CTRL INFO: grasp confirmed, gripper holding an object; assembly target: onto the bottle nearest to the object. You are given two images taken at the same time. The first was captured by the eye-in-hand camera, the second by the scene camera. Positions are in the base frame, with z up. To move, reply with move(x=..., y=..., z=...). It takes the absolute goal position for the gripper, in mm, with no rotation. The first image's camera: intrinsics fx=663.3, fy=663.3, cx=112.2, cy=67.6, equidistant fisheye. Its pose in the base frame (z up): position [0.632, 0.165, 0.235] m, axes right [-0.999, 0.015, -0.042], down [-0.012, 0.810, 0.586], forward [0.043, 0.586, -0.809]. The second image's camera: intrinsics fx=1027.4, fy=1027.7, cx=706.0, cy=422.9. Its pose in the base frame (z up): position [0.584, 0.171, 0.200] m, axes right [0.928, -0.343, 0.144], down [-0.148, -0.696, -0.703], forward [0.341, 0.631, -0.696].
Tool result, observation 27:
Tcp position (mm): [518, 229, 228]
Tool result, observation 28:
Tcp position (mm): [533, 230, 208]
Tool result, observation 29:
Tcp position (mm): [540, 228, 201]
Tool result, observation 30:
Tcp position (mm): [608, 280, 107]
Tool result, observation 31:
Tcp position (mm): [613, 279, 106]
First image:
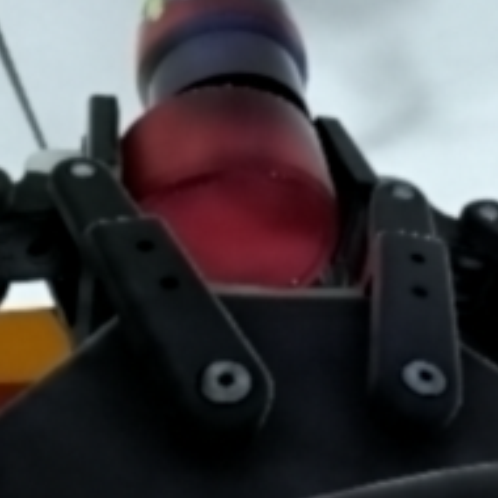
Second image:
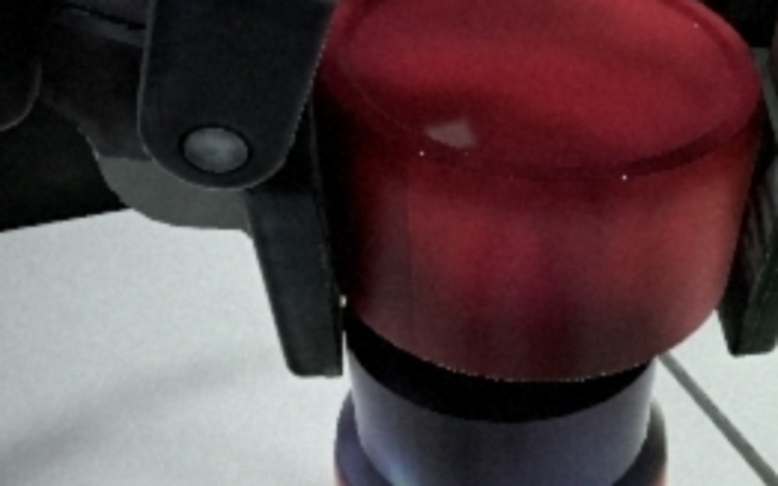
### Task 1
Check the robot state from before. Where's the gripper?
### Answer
[613, 279, 106]
